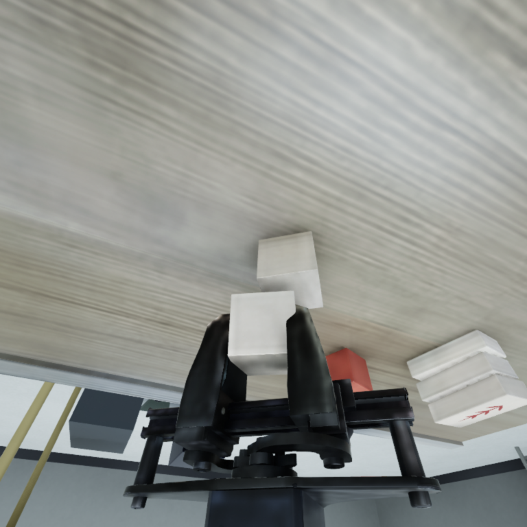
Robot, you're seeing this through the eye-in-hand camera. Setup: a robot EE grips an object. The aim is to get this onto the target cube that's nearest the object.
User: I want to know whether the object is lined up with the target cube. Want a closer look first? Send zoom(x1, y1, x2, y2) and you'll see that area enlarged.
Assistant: zoom(140, 190, 360, 410)
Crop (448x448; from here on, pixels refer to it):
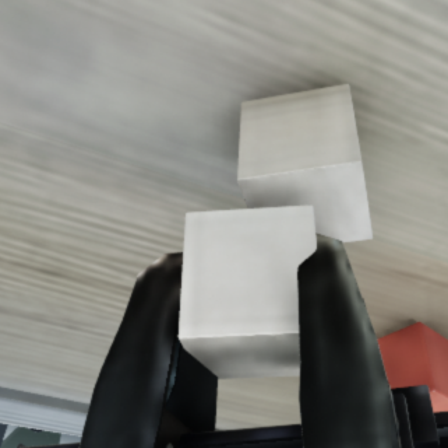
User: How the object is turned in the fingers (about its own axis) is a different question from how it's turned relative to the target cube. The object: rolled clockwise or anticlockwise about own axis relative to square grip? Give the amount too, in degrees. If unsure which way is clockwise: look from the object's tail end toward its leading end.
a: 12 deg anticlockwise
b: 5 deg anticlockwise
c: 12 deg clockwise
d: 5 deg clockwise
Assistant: c
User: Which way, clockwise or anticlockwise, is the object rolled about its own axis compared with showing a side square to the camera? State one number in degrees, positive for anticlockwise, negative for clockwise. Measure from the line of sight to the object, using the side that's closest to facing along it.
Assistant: 4
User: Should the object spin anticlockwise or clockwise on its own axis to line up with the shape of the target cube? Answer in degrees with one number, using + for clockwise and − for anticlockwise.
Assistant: -8
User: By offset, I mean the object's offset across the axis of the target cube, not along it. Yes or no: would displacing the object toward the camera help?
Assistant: Yes
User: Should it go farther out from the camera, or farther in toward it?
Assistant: Farther in toward the camera, 4.4 mm.
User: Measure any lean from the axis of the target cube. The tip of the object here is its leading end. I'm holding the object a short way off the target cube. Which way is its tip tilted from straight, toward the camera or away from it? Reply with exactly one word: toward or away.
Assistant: toward
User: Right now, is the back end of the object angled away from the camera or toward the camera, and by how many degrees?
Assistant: Away from the camera, 9 degrees
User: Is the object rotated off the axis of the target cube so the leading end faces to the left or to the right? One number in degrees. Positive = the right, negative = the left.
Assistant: -2
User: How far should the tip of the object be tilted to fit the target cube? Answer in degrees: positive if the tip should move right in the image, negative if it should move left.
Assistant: +2°
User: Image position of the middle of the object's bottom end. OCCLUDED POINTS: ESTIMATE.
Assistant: (254,238)
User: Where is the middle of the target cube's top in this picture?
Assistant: (308,211)
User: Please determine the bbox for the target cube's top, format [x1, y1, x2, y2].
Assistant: [236, 161, 373, 253]
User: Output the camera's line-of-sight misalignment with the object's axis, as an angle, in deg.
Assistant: 62 deg
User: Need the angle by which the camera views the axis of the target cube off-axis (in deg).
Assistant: 50 deg
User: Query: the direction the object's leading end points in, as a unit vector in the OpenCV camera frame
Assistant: [-0.02, -0.80, 0.60]
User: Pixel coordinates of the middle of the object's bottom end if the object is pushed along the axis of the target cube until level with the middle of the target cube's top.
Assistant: (254,223)
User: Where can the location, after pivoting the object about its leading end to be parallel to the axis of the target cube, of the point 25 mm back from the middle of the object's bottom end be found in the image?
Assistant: (252,334)
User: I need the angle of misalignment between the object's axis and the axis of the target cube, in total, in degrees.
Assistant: 9 deg
